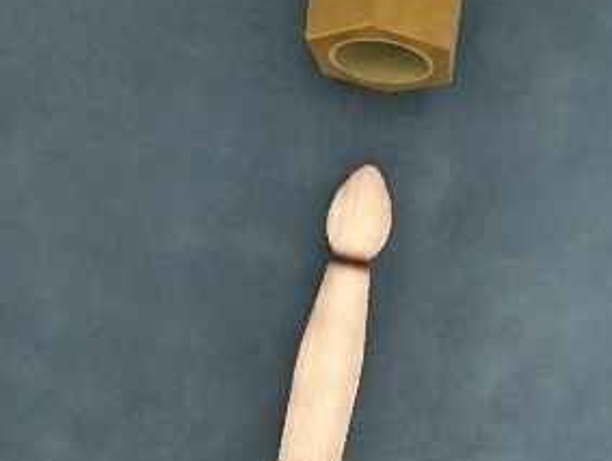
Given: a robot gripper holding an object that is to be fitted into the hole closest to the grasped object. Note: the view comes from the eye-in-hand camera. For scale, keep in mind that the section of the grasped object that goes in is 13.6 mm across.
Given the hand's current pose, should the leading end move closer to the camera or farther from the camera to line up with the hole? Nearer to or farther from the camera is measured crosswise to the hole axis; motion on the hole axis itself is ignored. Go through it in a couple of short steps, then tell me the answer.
Leading end at (370, 164), hole at (381, 62)
Gap along the axis ≈ 16.9 mm
Pushed straight in, it lands at (381, 77)
Its miss has a component of 15.1 px farther from the camera
Scale that way ≈ 1.99 px/mm
Offset = 15.1 / 1.99 = 7.6 mm
Answer: closer
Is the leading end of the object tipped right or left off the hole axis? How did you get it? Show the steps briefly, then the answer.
Leading end at (370, 164)
50 mm back along its center line: (325, 393)
If it were straight, that would be at (343, 402)
The difference has a component of 19.2 px left
At about 4.41 px/mm, that's 19.2 / 4.41 = 4.4 mm
Its rear end leans asin(4.4 / 50) = 5° that way, so its leading end points right
Answer: right
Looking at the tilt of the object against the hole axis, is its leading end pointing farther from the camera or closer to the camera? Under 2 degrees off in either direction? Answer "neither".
closer
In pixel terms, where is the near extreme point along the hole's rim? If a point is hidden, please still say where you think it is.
(383, 41)
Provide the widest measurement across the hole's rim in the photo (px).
96 px
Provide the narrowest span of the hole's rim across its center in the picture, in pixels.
39 px
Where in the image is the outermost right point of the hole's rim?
(428, 69)
